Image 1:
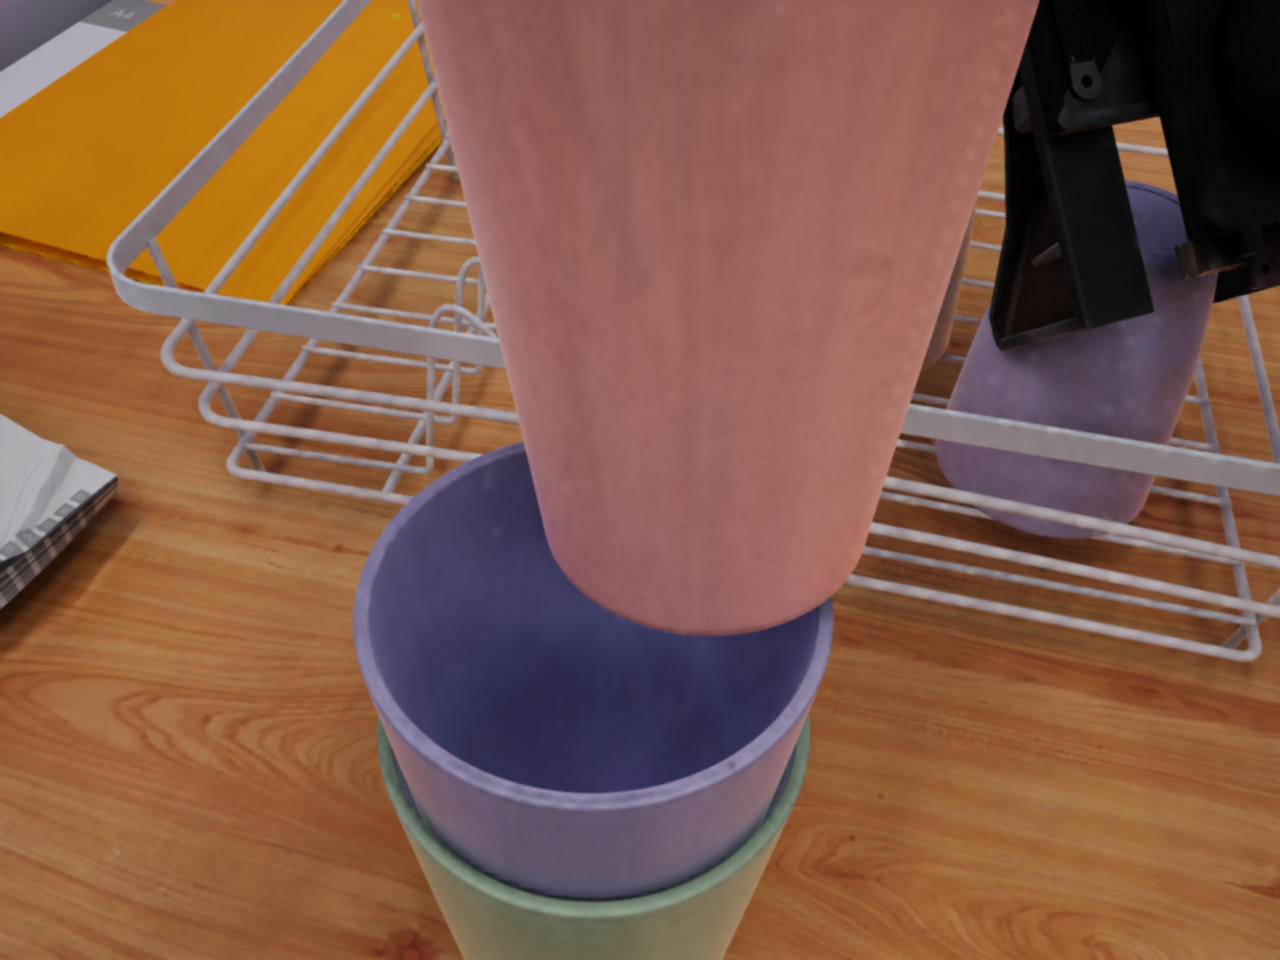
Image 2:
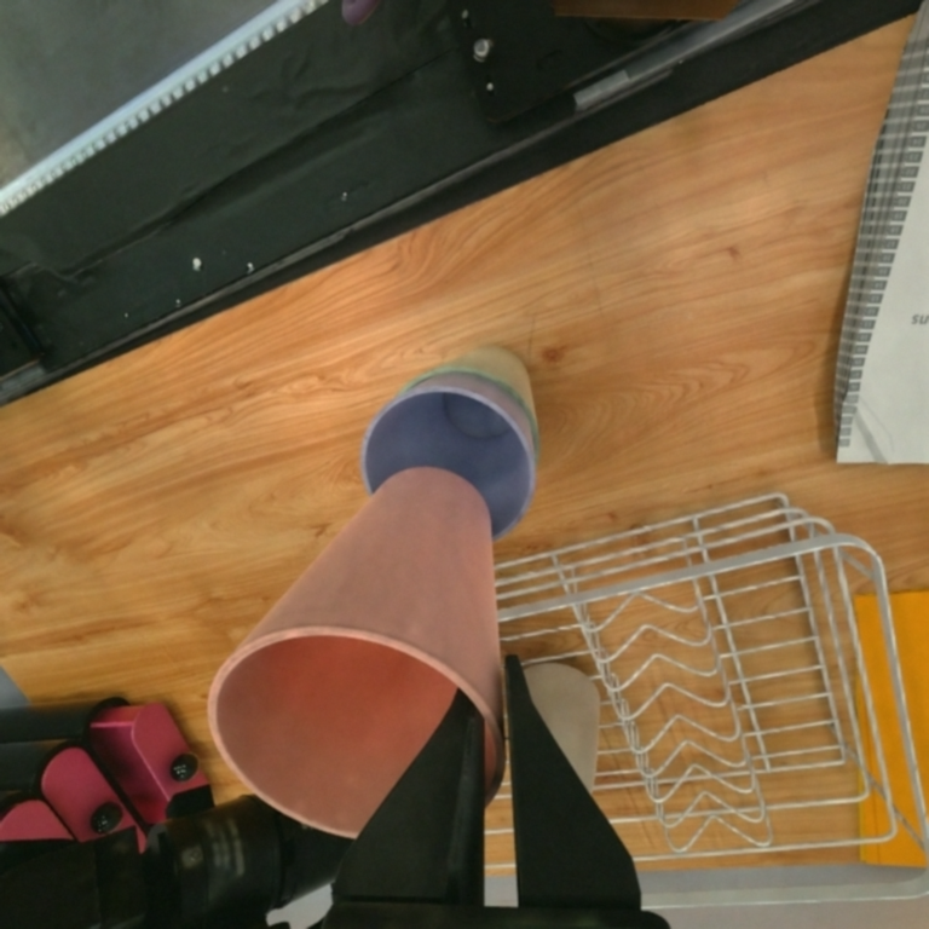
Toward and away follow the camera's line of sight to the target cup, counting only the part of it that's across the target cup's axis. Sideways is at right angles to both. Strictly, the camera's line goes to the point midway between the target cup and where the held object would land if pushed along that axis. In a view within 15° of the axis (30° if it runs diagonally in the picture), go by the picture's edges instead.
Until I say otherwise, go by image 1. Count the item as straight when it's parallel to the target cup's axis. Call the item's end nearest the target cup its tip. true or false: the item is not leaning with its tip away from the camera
true

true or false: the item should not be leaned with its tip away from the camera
false

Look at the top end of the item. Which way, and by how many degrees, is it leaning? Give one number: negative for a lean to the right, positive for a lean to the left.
+2°

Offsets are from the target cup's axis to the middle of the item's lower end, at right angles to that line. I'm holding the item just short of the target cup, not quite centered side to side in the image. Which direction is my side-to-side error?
Rightward.

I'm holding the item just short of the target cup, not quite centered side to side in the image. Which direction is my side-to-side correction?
Leftward.

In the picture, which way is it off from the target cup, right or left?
right

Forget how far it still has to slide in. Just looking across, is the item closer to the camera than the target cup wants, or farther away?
farther away

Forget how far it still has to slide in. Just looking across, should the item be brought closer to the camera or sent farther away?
closer

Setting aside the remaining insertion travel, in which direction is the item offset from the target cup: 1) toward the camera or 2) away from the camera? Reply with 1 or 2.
2
